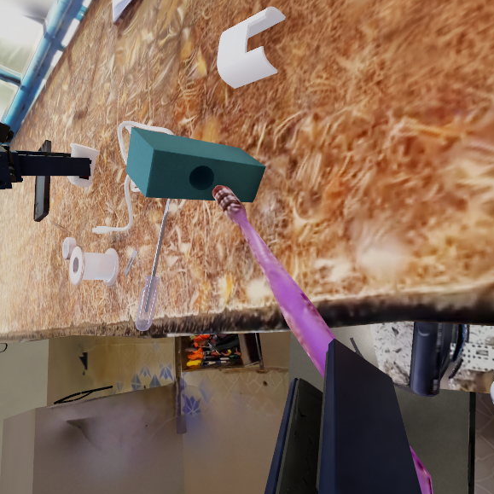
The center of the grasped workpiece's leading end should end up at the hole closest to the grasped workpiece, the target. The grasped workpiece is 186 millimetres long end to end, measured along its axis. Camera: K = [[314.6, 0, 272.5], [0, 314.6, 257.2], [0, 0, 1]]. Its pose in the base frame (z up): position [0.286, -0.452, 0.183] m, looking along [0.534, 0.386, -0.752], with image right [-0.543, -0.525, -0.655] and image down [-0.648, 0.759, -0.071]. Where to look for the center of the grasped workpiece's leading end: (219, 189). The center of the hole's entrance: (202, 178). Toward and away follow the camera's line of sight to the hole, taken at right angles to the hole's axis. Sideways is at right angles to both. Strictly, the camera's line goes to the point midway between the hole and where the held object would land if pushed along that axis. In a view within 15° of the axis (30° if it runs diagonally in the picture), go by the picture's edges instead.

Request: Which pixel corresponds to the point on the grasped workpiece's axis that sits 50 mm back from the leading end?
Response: (250, 235)
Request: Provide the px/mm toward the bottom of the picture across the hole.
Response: 1.5
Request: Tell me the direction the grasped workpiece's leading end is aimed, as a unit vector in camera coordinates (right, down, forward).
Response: [-0.46, -0.66, 0.60]
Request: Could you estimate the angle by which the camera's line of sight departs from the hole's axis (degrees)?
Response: 37°
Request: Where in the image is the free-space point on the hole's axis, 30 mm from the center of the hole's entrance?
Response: (223, 198)
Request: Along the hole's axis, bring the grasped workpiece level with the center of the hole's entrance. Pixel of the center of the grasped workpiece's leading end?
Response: (207, 178)
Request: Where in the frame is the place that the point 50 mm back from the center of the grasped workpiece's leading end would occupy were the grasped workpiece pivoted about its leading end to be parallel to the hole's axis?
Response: (262, 228)
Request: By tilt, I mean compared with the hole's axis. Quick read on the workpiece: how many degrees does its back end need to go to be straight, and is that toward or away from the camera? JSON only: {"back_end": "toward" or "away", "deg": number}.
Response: {"back_end": "away", "deg": 3}
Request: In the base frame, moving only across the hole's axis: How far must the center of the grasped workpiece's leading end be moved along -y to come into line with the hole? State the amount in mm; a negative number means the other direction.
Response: -1.2
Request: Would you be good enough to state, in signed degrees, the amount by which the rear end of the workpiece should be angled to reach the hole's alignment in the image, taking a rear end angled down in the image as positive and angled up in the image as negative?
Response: -9°
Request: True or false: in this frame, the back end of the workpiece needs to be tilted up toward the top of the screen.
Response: True
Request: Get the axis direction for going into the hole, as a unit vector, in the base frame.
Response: [1.00, 0.10, 0.00]
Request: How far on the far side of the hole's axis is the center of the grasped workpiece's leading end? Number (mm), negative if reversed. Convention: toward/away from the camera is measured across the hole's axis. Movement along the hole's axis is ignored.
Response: +3.6
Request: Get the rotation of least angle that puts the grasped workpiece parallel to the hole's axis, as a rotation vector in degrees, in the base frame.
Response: [1, -6, 7]
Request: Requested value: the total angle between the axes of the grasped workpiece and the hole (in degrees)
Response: 10°
